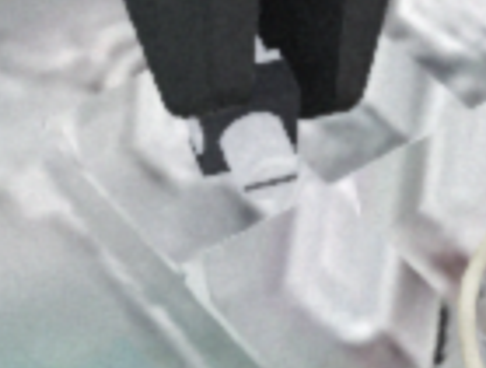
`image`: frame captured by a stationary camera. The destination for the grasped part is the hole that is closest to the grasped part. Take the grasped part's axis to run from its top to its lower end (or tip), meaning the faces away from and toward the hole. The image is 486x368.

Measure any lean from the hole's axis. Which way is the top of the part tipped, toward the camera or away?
toward
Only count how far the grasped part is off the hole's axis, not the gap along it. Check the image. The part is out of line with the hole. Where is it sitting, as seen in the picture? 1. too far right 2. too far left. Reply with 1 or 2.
1
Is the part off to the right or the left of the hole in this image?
The right
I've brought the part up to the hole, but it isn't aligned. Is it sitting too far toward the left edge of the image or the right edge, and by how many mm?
The right edge, 5.8 mm
